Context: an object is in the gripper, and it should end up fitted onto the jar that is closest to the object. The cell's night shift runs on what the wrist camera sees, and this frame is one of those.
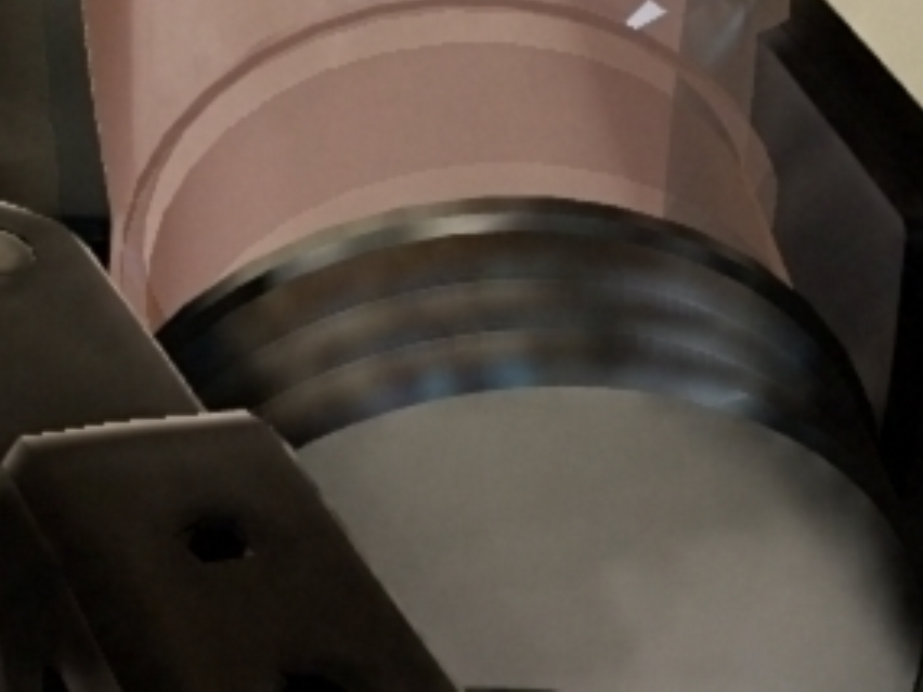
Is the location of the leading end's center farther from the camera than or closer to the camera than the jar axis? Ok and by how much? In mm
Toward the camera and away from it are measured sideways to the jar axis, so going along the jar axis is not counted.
Farther, 0.5 mm
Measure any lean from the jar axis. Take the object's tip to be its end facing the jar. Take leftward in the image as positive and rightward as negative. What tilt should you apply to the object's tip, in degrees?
-2.3°
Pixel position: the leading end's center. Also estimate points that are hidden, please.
(467, 500)
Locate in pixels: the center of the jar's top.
(485, 417)
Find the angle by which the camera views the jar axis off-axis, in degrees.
45.7°
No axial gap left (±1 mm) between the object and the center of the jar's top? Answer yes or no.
No
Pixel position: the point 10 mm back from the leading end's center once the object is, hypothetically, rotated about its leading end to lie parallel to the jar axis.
(491, 647)
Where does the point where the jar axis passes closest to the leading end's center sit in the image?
(499, 491)
